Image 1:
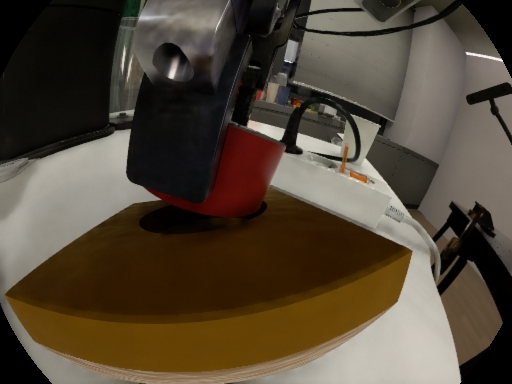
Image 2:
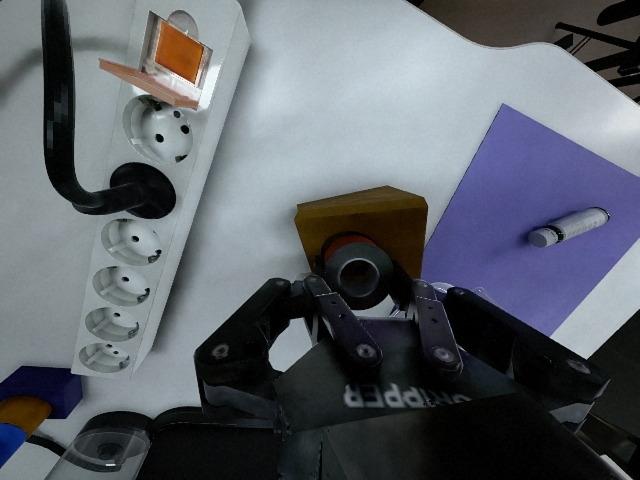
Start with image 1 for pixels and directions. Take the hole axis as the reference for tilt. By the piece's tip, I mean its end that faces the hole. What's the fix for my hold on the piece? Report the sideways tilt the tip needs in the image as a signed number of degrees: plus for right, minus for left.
23°
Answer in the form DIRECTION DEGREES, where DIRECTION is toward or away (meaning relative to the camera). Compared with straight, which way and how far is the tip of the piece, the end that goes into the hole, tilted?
away 18
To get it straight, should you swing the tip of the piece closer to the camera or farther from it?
closer
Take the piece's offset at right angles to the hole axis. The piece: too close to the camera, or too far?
Too close
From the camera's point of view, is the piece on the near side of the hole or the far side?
The near side.
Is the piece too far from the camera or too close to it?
Too close to the camera, by 3.2 mm.
